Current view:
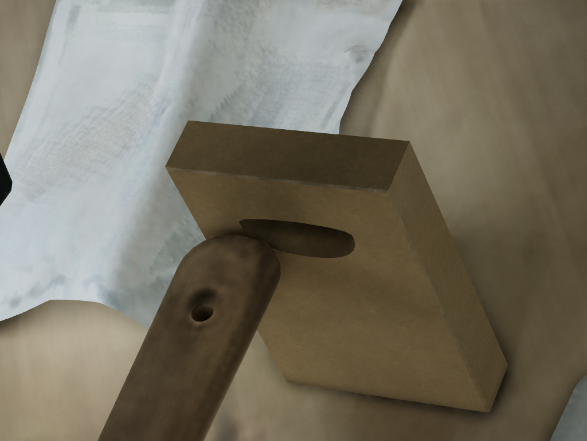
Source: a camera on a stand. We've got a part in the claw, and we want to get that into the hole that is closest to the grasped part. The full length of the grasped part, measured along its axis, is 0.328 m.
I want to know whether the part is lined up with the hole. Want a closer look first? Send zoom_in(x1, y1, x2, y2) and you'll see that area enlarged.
zoom_in(90, 141, 390, 441)
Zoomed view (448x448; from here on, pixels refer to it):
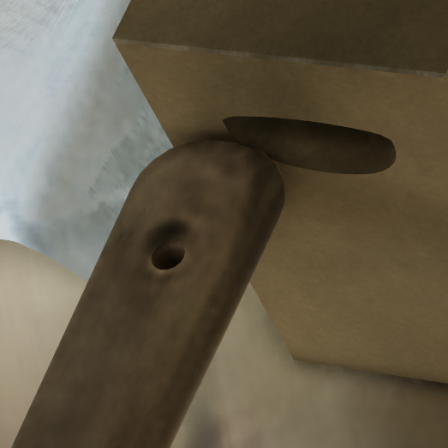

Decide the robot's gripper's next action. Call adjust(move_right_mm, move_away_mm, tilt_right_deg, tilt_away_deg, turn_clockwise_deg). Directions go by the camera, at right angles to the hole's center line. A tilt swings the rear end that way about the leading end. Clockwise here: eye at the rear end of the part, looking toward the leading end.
adjust(11.6, -11.4, 0, 1, 0)
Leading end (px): (232, 158)
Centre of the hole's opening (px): (314, 146)
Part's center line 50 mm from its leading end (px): (118, 401)
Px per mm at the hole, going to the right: 6.0
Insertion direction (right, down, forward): [0.36, -0.79, 0.51]
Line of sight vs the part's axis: 60°
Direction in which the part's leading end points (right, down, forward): [0.36, -0.78, 0.52]
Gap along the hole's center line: 2.2 mm
